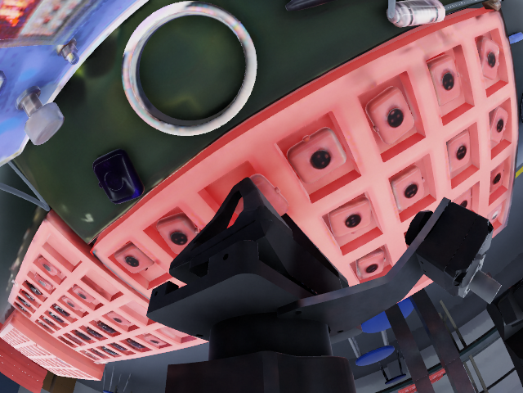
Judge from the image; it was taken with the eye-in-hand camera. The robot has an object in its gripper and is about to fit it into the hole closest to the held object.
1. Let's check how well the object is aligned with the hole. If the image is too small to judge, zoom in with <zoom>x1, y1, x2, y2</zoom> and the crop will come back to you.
<zoom>150, 50, 360, 260</zoom>
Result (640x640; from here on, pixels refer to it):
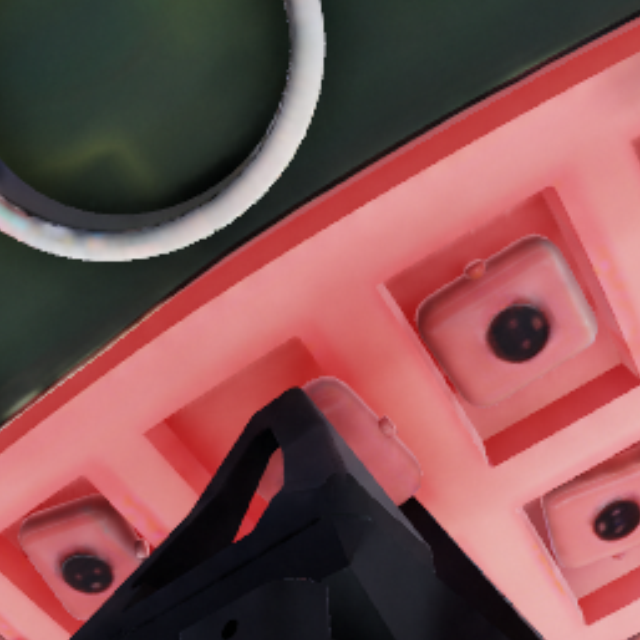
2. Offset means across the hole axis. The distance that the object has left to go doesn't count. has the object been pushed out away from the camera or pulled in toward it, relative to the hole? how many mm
pulled in toward the camera, 6 mm
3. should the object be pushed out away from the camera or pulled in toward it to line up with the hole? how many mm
pushed out away from the camera, 6 mm
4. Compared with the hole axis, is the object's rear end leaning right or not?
Yes
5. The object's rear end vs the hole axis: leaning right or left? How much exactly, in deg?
Right, 4°
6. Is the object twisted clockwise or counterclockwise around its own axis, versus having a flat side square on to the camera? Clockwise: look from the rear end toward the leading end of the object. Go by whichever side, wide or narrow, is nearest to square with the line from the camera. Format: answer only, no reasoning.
Counterclockwise
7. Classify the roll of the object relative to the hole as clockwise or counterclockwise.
Counterclockwise
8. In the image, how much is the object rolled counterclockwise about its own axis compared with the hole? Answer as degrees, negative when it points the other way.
7
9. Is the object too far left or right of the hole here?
right
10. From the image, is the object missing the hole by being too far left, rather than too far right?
No
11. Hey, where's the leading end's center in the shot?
[327, 457]
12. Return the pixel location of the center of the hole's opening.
[286, 471]
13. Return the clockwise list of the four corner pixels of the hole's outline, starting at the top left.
[141, 433], [297, 333], [422, 506], [278, 582]
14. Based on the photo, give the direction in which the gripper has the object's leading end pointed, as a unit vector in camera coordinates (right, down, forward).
[-0.13, -0.56, 0.82]
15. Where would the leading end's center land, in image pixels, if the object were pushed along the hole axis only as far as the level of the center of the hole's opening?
[326, 449]
